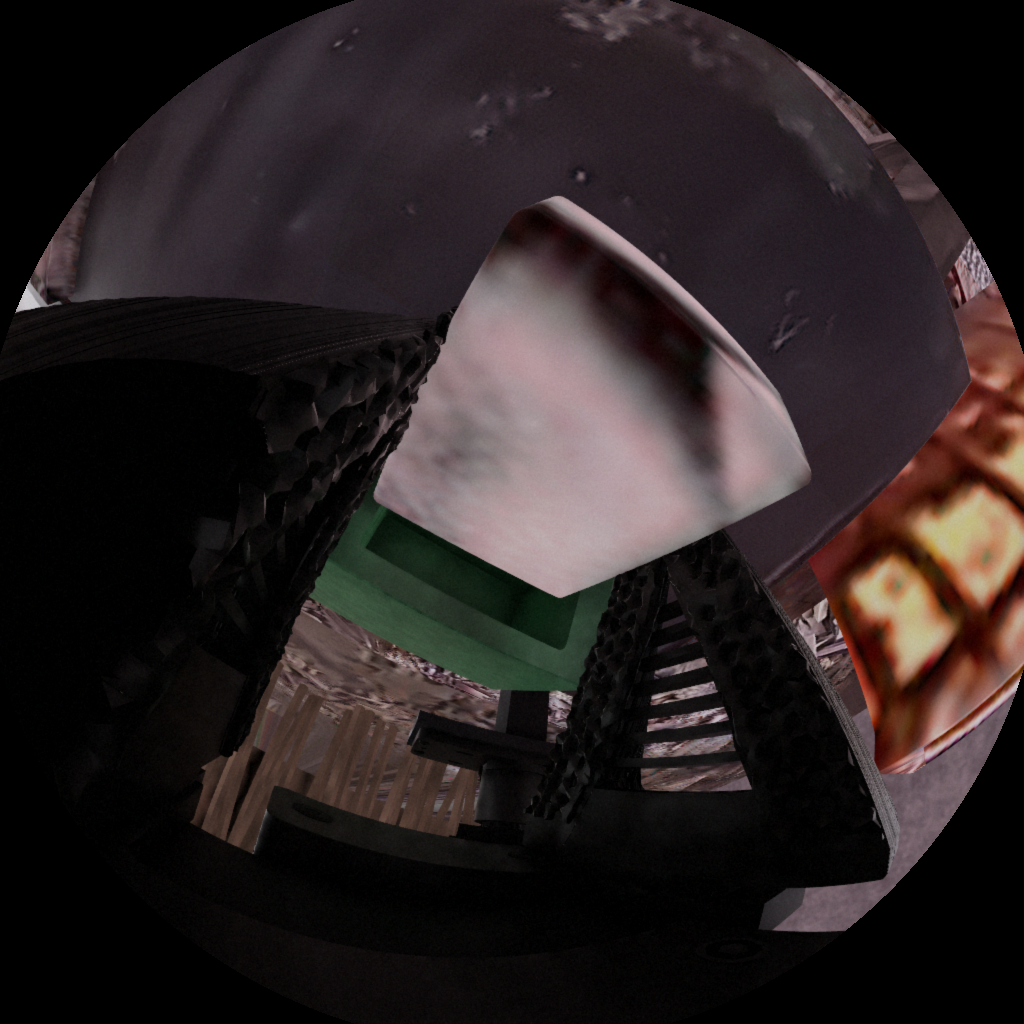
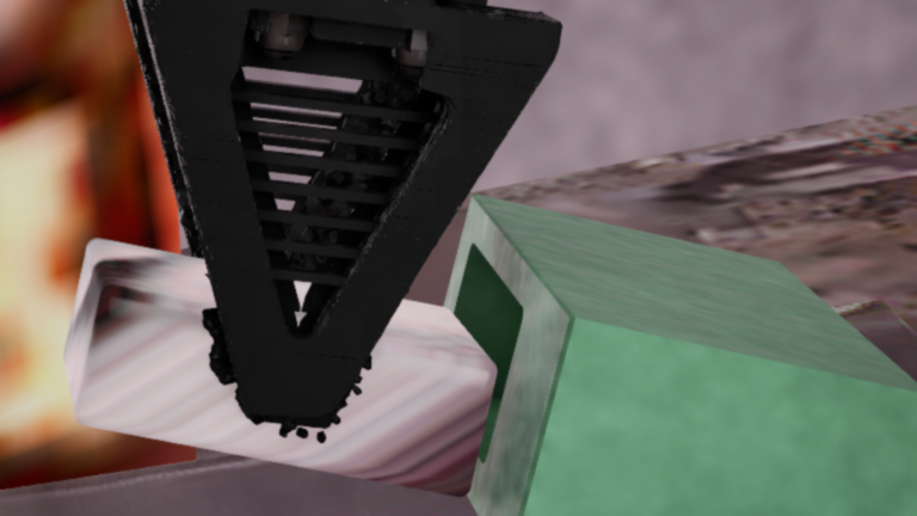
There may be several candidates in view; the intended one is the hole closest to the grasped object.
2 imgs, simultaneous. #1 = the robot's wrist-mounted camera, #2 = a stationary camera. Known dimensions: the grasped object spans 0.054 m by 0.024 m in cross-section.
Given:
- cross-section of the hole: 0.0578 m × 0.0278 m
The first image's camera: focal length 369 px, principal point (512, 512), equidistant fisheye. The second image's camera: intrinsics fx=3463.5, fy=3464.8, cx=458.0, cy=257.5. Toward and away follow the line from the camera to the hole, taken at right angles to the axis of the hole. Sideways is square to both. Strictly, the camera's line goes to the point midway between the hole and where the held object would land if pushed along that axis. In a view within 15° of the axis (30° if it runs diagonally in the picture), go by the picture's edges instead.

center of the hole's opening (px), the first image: (487, 556)
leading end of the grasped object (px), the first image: (485, 516)
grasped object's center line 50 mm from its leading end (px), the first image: (621, 392)
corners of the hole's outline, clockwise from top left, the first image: (412, 456), (587, 563), (564, 652), (357, 543)
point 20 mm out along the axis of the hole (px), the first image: (528, 527)
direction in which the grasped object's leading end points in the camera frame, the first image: [-0.48, 0.40, 0.78]
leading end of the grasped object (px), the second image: (461, 400)
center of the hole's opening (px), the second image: (477, 348)
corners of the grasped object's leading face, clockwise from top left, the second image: (453, 307), (501, 364), (469, 500), (425, 433)
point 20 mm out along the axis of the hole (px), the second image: (369, 325)
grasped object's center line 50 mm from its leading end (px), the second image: (183, 346)
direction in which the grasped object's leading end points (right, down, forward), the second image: [0.96, 0.20, 0.18]
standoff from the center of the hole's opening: 1.6 mm
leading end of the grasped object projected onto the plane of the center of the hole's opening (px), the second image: (470, 402)
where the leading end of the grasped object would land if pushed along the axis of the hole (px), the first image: (482, 519)

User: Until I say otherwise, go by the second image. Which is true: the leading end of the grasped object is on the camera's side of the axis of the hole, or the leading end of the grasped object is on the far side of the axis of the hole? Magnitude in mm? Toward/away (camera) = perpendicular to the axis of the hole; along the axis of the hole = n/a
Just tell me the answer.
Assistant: camera's side, 3.1 mm

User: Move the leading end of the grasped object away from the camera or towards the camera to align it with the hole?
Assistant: away

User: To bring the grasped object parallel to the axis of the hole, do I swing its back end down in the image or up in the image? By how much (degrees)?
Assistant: up, 1 degree

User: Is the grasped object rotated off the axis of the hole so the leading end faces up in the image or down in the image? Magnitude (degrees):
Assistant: up, 1 degree

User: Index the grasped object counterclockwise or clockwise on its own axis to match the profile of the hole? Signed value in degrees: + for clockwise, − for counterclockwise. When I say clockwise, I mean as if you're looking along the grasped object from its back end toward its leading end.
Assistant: 3

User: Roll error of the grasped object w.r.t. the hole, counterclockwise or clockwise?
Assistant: counterclockwise

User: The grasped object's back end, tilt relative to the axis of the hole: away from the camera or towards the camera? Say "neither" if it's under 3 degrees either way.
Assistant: neither

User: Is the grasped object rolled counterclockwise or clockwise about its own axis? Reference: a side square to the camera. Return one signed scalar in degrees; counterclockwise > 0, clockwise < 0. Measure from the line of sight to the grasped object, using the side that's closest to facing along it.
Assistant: -10

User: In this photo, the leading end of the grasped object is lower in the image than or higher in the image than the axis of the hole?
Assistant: lower

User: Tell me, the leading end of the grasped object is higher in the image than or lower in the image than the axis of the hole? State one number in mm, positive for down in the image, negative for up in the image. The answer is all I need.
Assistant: 9.5

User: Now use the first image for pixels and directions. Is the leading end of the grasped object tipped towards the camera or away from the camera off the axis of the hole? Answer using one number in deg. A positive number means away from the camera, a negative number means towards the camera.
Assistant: -1
